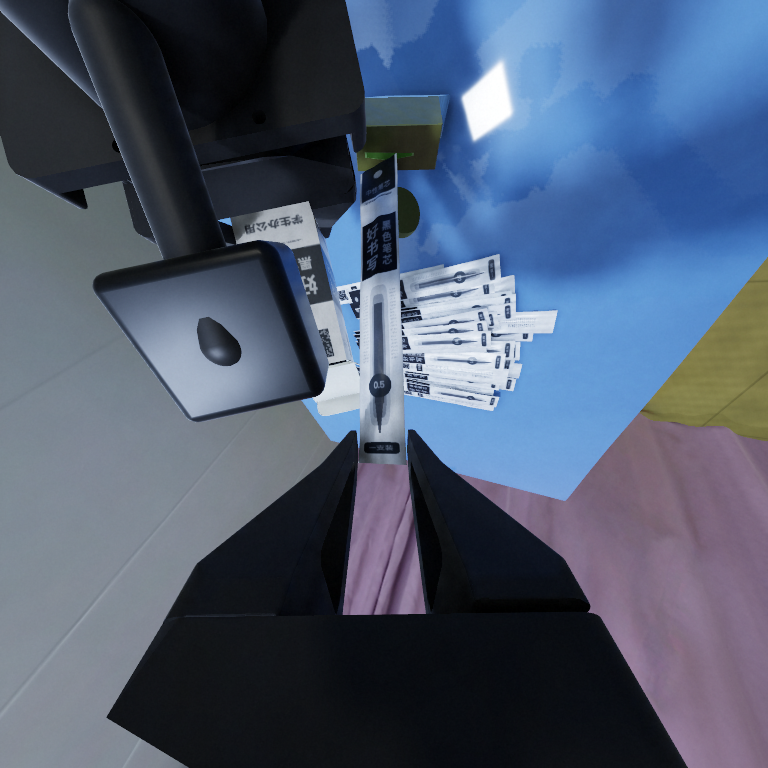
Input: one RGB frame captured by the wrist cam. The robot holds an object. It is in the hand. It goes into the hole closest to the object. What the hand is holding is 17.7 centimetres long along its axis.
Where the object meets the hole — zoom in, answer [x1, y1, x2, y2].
[300, 110, 470, 280]
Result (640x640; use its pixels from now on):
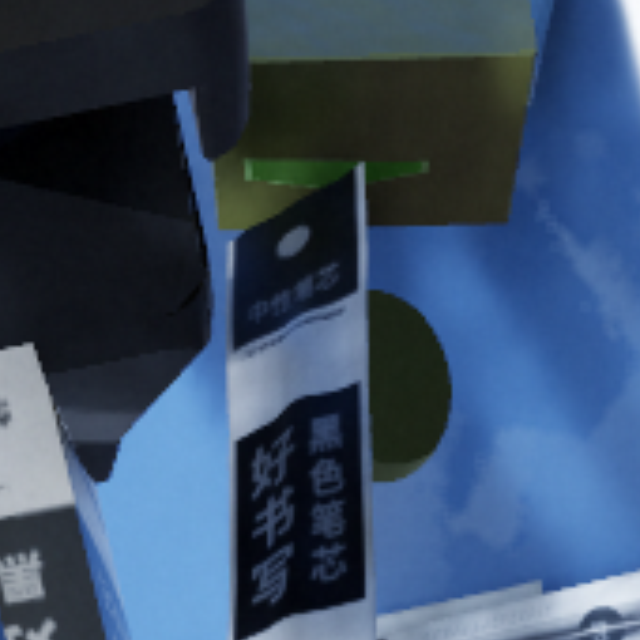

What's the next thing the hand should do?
Swing the object's rear end 6 deg toward the viewer, pivoting on its leading end. Shift the object 7 mm to the right. Then guide it straight in.
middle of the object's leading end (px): [293, 204]
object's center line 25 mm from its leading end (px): [294, 329]
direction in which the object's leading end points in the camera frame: [-0.01, -0.98, 0.21]
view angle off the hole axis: 29 deg
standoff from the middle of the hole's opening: 7 mm
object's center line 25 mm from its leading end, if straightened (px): [295, 312]
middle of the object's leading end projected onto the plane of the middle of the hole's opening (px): [292, 176]
